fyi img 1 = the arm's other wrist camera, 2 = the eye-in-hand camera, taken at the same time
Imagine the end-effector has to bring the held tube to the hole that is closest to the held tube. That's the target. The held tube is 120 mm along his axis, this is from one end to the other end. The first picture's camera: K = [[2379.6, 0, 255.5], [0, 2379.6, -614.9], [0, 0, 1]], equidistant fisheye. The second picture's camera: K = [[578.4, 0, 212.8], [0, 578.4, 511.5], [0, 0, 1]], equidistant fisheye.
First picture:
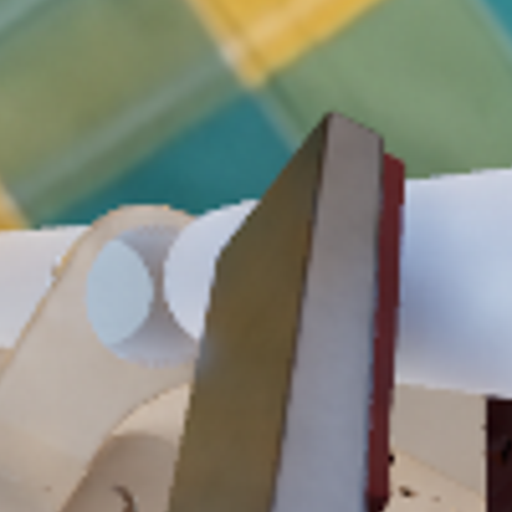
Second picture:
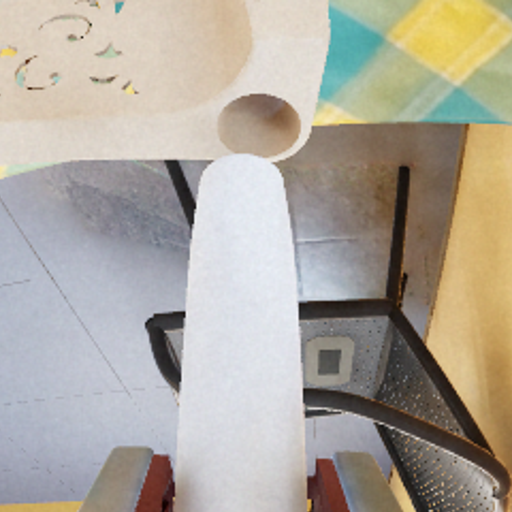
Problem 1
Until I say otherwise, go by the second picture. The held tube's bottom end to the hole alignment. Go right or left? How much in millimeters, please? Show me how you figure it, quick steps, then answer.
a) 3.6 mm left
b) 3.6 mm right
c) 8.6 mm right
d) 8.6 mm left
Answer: Leading end at x=241, y=183, hole at x=258, y=126
Gap along the axis ≈ 13.6 mm
Pushed straight in, it lands at x=241, y=142
Its miss has a component of 18.3 px left
Scale that way ≈ 5.14 px/mm
Offset = 18.3 / 5.14 = 3.6 mm
Answer: b

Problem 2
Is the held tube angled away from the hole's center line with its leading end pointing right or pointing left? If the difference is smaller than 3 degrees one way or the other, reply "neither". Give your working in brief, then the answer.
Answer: Leading end at x=241, y=183
50 mm back along its center line: x=241, y=424
If it were straight, that would be at x=242, y=424
The difference has a component of 1.6 px left
At about 7.28 px/mm, that's 1.6 / 7.28 = 0.2 mm
Its tail end leans asin(0.2 / 50) = 0° that way
Answer: neither

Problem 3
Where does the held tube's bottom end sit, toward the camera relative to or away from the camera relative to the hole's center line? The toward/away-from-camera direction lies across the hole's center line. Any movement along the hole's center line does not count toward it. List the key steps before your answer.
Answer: The second picture: leading end at x=241, y=183, hole at x=258, y=126
The first picture: leading end at x=232, y=278, hole at x=157, y=296
Let g be the gap along the axis, d the offset away from the second picture's camera, and s the offset to the right in the second picture
s ≈ -3.5 mm
In the second picture it looks 10.8 mm out along the axis: 0.57 g + 0.82 d + 0.02 s = 10.8
In the first picture it looks -2.4 mm across the axis (down is positive): -0.94 d - 0.34 s = -2.4
Solving: g = 13.6 mm, d = 3.8 mm
Answer: away

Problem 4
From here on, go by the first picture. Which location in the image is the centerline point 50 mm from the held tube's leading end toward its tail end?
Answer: x=393, y=282

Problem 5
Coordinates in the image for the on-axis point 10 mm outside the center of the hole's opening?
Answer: x=180, y=297

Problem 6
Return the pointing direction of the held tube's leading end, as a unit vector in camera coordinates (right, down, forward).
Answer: [-0.28, 0.34, 0.90]

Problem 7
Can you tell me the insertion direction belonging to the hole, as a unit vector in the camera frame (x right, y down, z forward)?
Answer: [-0.28, 0.35, 0.90]

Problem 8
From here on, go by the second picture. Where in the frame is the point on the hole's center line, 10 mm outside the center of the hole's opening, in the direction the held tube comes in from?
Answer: x=260, y=156

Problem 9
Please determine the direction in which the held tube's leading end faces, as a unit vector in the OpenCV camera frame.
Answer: [0.03, -0.95, 0.30]

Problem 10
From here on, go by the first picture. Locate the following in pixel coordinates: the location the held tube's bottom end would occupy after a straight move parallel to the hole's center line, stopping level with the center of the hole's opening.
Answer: x=199, y=277
